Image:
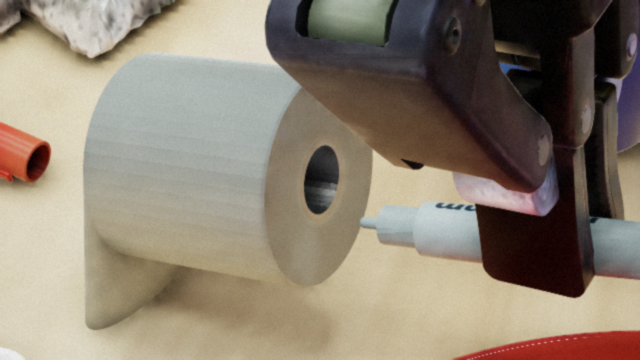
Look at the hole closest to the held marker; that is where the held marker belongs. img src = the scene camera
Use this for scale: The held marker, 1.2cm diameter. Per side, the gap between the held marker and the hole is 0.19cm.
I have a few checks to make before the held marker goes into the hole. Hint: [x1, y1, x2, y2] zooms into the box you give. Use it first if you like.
[230, 80, 510, 360]
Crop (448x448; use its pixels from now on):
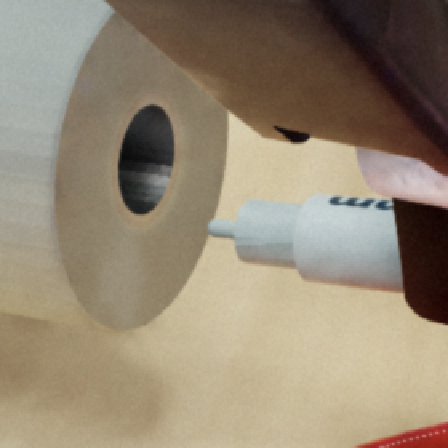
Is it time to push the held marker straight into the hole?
Not yet. Swing the held marker's rear end 3° toward the bottom of the picture and 4° further from the camera, pivoting on its leading end. Shift the held marker 8.0 mm toward the top of the picture and 3.7 mm further from the camera. Then guide it straight in.
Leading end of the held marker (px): (208, 227)
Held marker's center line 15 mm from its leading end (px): (304, 237)
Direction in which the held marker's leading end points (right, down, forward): [-0.84, -0.07, 0.54]
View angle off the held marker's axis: 59°
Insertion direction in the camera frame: [-0.86, -0.13, 0.49]
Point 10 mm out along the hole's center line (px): (209, 168)
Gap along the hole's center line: 13.2 mm
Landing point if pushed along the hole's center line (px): (125, 214)
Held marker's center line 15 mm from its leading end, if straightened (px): (307, 243)
